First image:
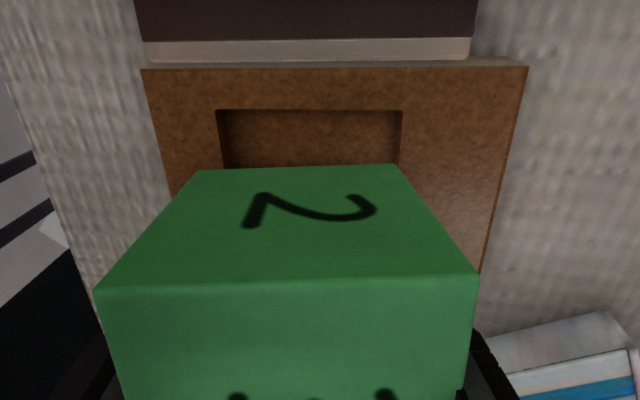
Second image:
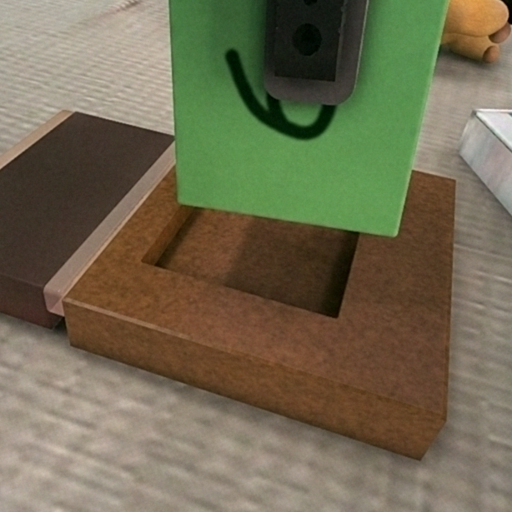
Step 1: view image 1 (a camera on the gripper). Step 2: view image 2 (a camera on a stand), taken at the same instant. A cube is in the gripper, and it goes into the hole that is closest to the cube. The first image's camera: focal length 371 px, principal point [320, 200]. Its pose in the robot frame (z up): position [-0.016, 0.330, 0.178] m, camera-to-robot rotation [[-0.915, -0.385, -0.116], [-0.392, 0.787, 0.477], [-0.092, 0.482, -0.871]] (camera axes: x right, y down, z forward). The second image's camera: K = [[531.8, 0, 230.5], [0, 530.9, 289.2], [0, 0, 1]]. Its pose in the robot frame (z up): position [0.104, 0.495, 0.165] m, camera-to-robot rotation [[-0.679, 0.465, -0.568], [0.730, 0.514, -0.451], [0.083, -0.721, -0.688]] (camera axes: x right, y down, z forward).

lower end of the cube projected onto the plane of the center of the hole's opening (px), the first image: [309, 215]
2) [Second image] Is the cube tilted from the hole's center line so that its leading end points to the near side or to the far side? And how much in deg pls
8° to the near side
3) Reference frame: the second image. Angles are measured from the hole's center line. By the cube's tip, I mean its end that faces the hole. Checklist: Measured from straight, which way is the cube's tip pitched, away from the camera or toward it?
The tip is pitched 8° toward the camera.
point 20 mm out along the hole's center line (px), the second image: [271, 185]
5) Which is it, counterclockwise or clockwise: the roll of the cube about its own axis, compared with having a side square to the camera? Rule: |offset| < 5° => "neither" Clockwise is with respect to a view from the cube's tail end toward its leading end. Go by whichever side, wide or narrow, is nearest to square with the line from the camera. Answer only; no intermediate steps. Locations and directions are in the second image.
clockwise
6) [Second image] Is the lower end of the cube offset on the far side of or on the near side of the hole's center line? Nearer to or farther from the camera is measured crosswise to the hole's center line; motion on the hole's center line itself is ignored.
near side
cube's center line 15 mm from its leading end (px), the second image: [307, 135]
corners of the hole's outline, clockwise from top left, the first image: [214, 109], [403, 109], [390, 263], [238, 257]
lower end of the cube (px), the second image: [303, 178]
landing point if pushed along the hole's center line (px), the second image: [290, 238]
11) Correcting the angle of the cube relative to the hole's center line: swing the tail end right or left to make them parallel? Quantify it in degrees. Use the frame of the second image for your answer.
5° right
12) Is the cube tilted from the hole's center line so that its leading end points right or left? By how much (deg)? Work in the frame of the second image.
5° right
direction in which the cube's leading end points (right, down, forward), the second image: [-0.02, 0.82, 0.57]
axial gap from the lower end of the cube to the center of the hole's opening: 26 mm
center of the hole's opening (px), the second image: [264, 231]
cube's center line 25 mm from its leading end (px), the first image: [300, 294]
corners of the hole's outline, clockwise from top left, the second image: [209, 165], [367, 205], [338, 319], [139, 261]
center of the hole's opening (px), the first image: [310, 193]
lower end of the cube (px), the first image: [301, 251]
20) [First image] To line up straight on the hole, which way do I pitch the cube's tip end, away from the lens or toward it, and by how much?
Toward the lens, 8°
